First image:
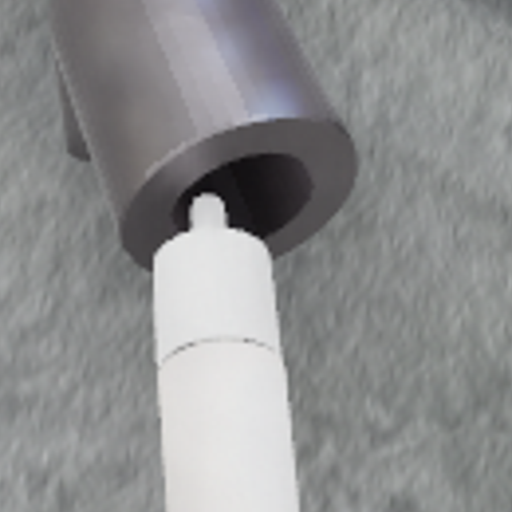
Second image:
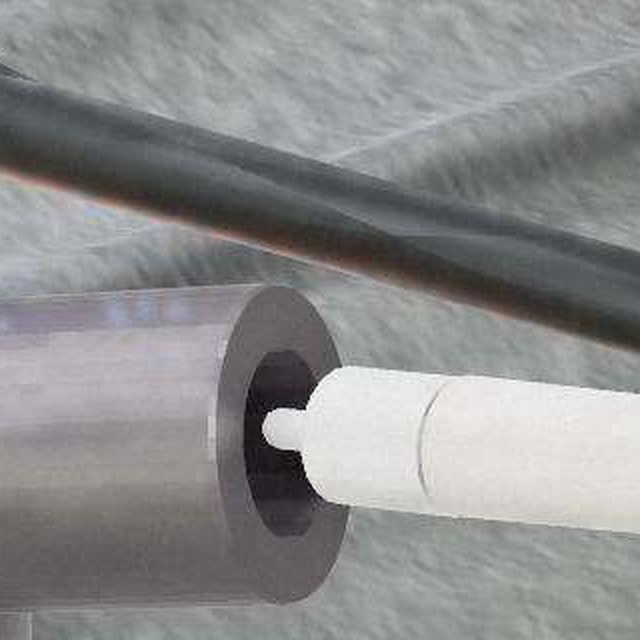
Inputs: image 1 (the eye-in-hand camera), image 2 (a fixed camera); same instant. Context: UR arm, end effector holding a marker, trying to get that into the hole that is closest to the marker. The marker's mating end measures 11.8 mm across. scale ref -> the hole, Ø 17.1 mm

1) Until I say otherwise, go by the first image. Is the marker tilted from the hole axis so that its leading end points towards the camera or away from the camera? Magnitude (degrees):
6.9 degrees away
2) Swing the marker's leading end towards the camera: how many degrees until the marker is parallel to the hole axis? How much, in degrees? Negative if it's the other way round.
6.9
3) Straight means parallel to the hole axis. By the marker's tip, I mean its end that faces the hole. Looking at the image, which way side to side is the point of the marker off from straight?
Right
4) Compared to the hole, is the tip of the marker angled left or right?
Right.
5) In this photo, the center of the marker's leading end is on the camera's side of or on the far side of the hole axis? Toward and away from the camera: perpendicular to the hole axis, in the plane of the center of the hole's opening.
camera's side
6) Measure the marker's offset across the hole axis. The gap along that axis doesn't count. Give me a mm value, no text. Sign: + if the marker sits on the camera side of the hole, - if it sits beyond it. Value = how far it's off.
6.5
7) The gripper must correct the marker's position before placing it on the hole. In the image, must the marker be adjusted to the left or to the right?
To the right
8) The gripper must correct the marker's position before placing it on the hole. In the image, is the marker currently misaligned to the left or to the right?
To the left
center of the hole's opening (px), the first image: (242, 204)
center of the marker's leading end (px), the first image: (206, 197)
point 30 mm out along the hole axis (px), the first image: (345, 436)
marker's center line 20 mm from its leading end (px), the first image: (219, 358)
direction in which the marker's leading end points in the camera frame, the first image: [-0.10, -0.76, 0.65]
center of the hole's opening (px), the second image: (286, 443)
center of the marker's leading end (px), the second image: (267, 426)
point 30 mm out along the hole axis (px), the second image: (600, 430)
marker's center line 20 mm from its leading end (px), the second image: (447, 446)
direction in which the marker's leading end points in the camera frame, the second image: [-0.75, -0.04, 0.66]
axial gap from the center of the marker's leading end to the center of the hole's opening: 1.7 mm
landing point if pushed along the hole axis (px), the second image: (250, 427)
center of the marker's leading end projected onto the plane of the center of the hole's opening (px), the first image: (202, 185)
